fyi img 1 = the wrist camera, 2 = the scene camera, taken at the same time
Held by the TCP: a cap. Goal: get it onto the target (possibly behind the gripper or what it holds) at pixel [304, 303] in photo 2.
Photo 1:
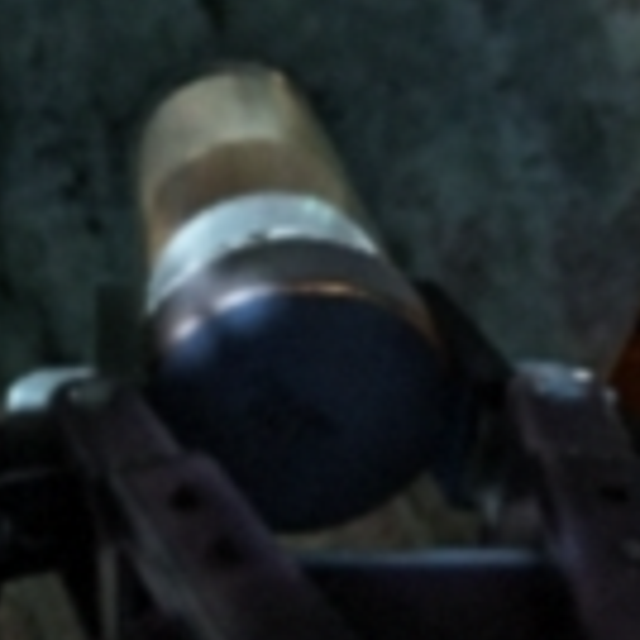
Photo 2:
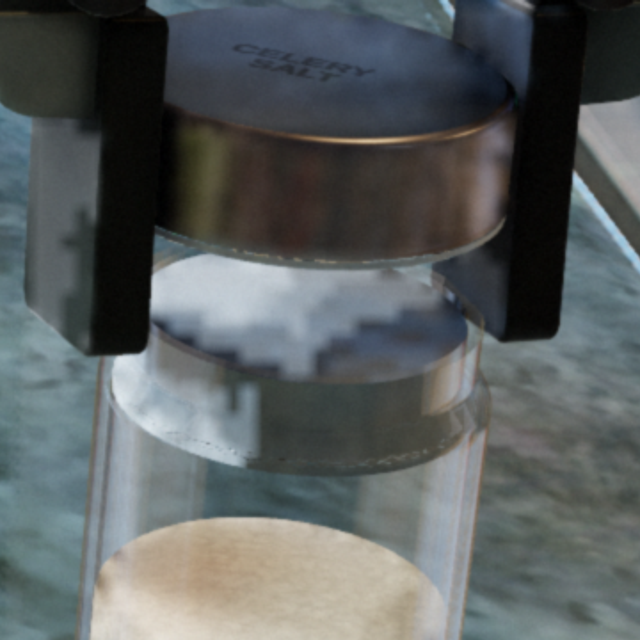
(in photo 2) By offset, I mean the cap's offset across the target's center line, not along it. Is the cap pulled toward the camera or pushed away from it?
pushed

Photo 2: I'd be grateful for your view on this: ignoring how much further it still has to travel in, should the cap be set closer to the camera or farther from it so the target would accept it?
closer

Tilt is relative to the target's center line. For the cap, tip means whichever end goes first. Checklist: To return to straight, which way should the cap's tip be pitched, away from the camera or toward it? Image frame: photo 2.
The tip should be pitched 2° away from the camera.

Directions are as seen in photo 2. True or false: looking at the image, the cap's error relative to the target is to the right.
False
